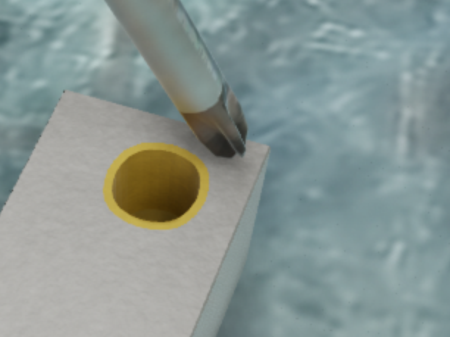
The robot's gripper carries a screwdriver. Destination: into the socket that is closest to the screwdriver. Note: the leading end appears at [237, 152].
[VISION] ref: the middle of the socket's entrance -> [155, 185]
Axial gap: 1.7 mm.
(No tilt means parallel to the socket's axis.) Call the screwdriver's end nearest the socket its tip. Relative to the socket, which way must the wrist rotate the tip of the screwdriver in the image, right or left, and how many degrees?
Left, 23 degrees
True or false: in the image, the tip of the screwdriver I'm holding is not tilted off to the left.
True
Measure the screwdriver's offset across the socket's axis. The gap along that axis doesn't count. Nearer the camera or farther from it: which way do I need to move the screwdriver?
Nearer the camera.
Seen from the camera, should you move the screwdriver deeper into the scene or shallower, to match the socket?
Shallower
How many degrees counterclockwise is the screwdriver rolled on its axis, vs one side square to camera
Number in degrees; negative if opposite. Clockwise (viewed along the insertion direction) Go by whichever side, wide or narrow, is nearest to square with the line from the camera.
-31
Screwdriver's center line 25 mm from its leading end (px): [158, 23]
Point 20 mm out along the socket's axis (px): [160, 77]
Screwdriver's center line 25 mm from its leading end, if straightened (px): [263, 1]
